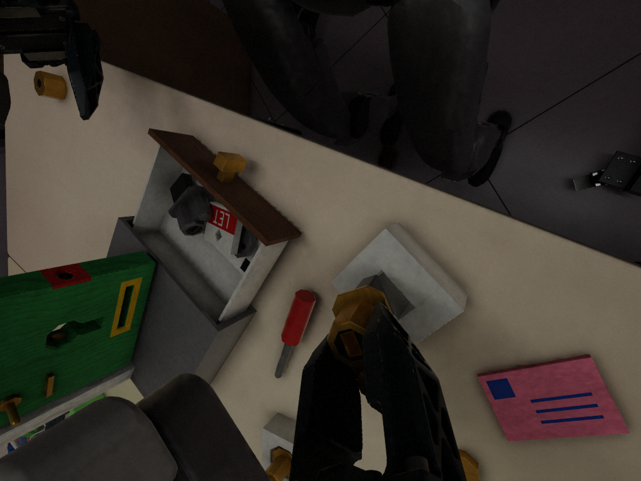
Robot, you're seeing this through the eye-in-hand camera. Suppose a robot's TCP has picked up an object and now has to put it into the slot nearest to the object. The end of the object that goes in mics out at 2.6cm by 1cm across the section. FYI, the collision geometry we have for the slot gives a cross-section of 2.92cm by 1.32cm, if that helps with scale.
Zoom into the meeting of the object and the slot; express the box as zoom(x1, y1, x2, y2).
zoom(310, 210, 470, 370)
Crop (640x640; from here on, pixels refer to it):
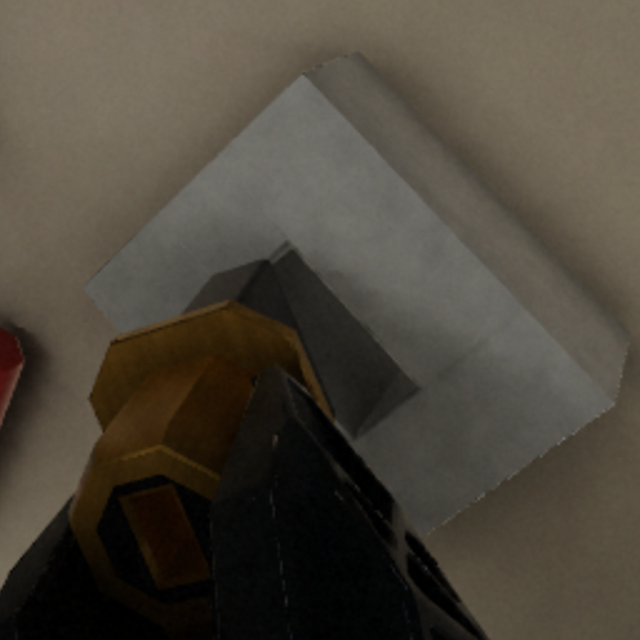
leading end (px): (273, 345)
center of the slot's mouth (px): (321, 340)
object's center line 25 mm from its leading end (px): (234, 415)
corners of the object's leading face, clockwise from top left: (208, 274), (270, 254), (339, 417), (277, 433)
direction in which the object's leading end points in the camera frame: [0.37, -0.20, 0.91]
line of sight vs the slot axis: 25°
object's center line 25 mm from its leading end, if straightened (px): (212, 404)
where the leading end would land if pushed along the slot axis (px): (311, 309)

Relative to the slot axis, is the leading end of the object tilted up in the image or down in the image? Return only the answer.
up

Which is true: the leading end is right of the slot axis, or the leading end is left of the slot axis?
left

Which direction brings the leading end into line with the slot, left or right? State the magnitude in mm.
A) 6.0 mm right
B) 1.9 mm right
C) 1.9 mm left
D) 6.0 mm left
B

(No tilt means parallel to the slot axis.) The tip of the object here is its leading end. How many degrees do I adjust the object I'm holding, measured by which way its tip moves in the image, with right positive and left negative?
7°

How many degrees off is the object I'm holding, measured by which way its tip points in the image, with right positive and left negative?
-7°

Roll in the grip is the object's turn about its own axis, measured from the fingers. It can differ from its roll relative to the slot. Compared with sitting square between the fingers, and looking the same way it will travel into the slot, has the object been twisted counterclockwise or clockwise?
clockwise

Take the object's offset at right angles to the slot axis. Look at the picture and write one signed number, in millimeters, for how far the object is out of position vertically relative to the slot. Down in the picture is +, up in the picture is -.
-4.9 mm

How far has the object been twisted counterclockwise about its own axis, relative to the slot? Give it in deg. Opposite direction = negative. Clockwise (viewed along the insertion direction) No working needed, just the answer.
-22

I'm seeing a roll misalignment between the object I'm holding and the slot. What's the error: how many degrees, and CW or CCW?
22° CW
